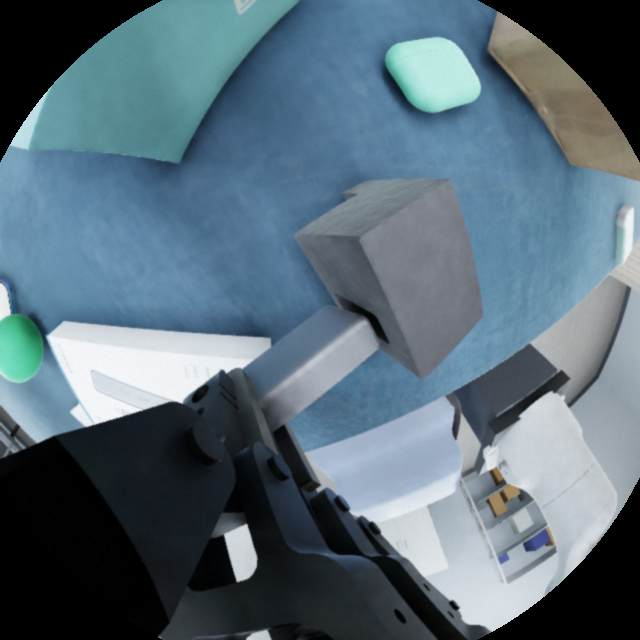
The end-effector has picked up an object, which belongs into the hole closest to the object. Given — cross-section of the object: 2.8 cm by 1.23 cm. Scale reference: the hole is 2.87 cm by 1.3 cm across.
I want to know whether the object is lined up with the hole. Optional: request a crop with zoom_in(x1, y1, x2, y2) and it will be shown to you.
zoom_in(240, 260, 430, 450)
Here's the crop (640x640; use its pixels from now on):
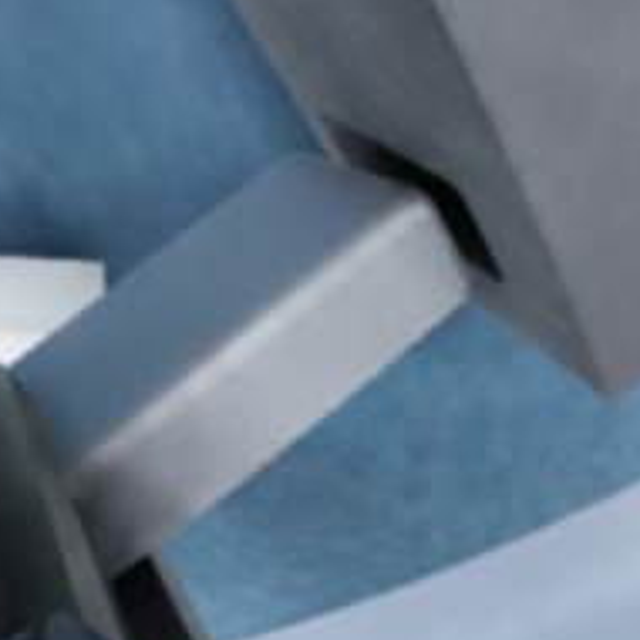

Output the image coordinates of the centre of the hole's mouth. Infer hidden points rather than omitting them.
(403, 189)

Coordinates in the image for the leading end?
(382, 207)

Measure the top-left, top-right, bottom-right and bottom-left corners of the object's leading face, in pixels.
(298, 142), (431, 183), (486, 289), (348, 224)

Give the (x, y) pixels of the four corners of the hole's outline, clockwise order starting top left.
(314, 107), (458, 186), (508, 288), (364, 191)

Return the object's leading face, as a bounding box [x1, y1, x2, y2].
[298, 142, 486, 289]

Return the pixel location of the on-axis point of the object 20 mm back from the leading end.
(226, 330)

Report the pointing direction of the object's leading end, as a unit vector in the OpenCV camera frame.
[0.78, -0.59, 0.20]

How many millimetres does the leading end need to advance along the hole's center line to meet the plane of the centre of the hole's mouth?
2.9 mm

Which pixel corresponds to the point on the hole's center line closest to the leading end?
(381, 206)

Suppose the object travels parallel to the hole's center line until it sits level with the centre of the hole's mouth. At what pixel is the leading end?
(404, 190)

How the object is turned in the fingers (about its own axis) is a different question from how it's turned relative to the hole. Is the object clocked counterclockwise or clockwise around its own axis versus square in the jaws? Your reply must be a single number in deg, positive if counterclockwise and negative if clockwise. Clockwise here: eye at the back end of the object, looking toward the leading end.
+7.1

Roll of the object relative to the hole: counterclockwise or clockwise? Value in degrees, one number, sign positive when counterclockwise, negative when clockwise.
+7.1

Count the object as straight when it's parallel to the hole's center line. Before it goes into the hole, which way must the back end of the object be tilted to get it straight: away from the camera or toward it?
The back end must be tilted 5.1° away from the camera.

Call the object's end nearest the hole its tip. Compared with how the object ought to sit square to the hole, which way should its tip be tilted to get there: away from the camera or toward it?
Toward it

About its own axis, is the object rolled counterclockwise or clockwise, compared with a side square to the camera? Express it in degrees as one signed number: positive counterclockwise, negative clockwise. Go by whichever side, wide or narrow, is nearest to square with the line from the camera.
-27.3
